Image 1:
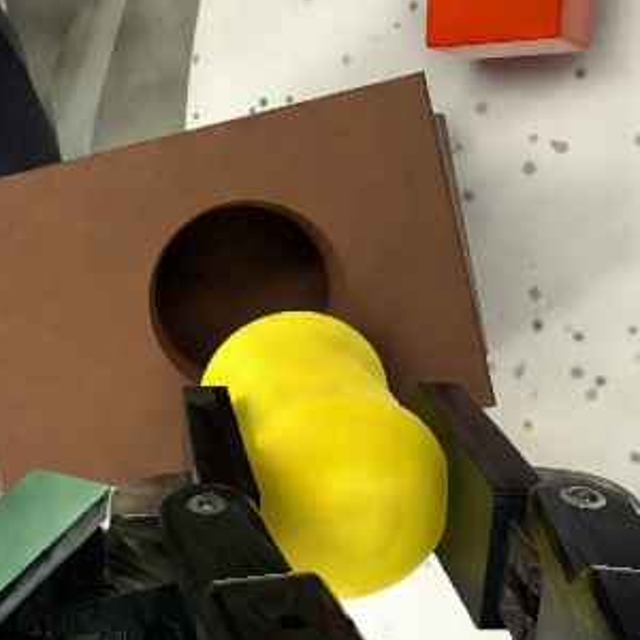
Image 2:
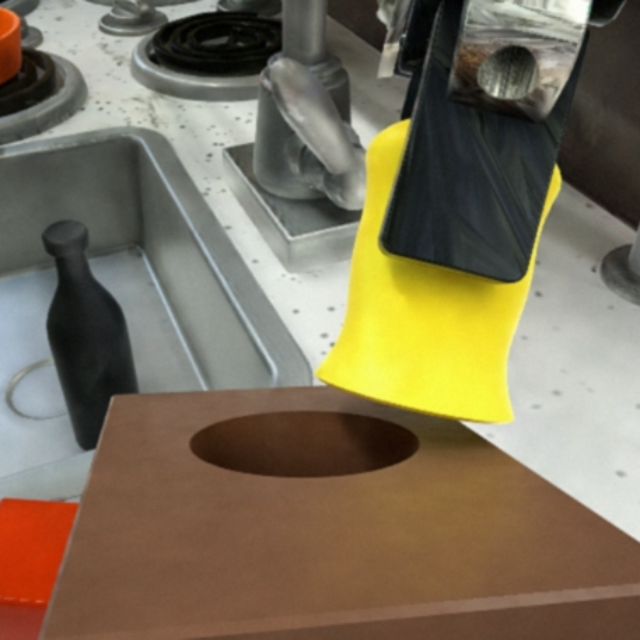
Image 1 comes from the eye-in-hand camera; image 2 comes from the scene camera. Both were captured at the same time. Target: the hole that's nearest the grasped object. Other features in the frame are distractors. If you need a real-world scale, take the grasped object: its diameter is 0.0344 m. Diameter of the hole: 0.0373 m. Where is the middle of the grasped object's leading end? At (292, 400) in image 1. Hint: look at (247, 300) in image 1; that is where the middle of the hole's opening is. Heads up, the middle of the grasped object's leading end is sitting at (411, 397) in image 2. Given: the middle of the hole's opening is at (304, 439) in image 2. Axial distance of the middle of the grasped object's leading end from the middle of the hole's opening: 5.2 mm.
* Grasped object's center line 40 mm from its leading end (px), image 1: (339, 499)
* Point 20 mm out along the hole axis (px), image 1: (253, 307)
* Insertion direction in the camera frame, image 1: [0.10, -0.08, 0.99]
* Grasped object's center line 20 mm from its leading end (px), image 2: (436, 283)
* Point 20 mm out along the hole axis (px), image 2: (303, 318)
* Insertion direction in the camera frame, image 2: [0.01, 0.99, 0.11]
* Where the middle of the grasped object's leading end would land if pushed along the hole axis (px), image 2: (411, 427)
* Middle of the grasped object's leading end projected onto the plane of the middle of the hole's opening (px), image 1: (289, 396)

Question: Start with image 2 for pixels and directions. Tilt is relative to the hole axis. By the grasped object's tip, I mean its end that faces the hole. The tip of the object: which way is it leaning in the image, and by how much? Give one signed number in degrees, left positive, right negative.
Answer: 12°

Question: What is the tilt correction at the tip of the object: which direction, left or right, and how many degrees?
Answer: Right, 12°

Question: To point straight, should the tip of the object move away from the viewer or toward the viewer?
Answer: away

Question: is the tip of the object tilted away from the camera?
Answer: no

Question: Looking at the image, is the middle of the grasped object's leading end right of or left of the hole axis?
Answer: Right

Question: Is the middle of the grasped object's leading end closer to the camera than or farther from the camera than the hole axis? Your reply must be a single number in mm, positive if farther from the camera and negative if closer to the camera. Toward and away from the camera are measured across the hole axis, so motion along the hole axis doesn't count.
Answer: 8.5

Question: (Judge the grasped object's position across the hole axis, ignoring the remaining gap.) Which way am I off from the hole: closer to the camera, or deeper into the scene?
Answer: Deeper into the scene.

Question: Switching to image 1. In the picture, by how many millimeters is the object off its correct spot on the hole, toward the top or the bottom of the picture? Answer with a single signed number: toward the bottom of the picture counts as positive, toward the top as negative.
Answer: +18.1 mm

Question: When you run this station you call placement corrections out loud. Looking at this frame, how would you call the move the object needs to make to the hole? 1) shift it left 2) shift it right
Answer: 1

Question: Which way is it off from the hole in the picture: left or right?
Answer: Right
